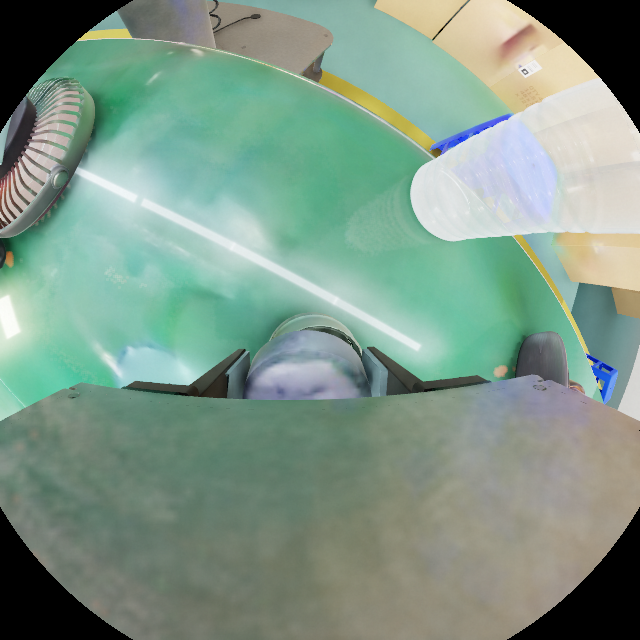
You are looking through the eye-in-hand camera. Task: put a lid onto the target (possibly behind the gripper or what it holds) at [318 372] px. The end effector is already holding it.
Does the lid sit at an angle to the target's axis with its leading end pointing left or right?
Right
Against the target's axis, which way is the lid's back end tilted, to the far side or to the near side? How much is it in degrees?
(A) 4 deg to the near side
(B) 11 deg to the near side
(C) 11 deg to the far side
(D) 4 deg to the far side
C
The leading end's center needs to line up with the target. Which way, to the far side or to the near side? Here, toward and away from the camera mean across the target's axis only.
Far side
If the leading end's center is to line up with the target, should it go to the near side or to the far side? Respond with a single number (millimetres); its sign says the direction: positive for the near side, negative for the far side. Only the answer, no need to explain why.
-3
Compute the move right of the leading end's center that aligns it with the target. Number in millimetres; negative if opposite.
8
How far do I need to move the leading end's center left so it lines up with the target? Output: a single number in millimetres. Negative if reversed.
-8
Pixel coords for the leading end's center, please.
[306, 381]
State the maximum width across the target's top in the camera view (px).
98 px
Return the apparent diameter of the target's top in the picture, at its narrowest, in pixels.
89 px
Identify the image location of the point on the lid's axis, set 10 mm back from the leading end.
[306, 394]
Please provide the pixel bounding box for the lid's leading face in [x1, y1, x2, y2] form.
[249, 330, 364, 420]
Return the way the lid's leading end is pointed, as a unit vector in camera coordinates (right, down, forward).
[-0.05, -0.42, 0.91]
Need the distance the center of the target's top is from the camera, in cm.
15.1 cm
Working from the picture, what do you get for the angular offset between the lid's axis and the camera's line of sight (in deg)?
39 deg
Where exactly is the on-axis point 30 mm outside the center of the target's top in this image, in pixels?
[328, 395]
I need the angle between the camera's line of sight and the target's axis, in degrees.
24 deg
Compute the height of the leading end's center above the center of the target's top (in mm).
13 mm
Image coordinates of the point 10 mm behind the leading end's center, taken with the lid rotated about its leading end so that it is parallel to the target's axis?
[309, 390]
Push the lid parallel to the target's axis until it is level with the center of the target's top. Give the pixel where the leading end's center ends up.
[304, 372]
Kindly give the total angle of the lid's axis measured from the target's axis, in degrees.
16 deg
